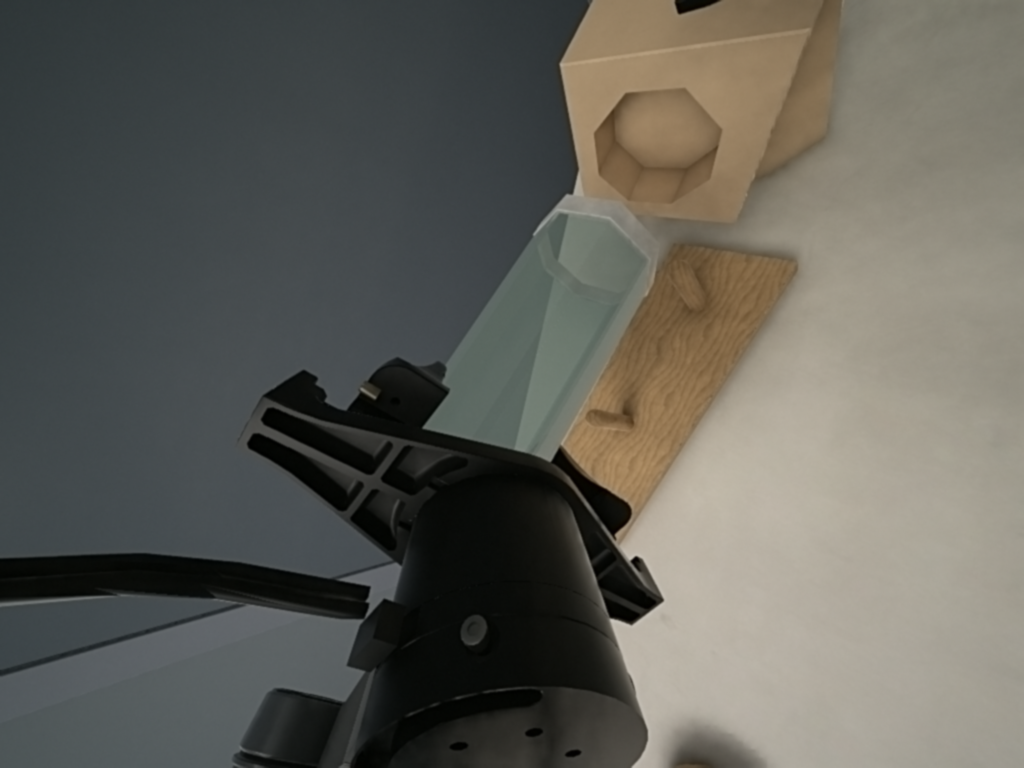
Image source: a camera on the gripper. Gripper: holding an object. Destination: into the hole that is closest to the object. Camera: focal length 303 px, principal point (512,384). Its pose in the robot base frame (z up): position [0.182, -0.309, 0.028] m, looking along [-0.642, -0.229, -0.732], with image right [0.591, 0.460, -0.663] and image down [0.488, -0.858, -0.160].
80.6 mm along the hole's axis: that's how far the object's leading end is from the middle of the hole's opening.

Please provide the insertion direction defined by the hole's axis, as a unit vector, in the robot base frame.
[-0.25, 0.94, -0.22]

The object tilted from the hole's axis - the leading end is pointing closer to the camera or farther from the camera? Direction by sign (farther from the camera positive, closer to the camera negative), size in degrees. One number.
5

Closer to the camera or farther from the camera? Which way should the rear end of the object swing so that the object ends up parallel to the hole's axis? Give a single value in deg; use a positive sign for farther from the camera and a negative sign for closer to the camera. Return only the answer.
5

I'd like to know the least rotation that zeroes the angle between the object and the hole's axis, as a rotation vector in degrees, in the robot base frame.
[7, 2, 2]

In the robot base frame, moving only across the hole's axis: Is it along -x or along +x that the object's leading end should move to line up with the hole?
+x

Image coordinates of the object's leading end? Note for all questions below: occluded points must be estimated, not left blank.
(597,251)

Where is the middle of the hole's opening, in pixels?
(651,155)

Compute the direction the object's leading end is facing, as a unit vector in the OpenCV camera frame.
[0.52, -0.83, 0.18]

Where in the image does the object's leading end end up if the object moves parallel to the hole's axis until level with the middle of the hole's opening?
(643,152)

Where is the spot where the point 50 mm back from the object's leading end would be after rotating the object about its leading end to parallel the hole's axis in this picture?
(566,317)
